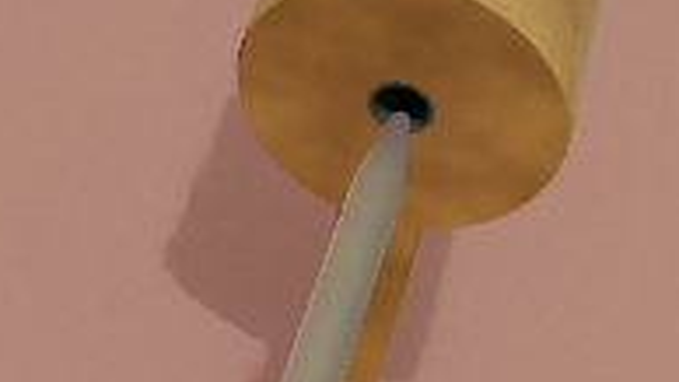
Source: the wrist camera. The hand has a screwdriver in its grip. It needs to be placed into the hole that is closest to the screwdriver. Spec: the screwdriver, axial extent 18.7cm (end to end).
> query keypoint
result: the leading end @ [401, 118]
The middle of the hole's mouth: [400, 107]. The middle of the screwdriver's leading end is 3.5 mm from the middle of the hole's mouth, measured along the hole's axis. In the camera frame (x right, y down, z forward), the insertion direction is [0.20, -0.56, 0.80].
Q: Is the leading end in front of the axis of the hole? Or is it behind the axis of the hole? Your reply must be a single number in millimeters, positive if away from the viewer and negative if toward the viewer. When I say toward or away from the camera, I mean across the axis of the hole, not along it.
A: -2.3
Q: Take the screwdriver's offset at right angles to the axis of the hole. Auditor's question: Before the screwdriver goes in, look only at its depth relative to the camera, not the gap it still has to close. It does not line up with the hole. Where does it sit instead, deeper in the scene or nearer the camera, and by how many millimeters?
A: Nearer the camera, 2.3 mm
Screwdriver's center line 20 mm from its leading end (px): [337, 305]
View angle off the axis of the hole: 44.6 degrees
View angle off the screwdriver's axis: 46.4 degrees
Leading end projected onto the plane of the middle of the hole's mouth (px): [410, 90]
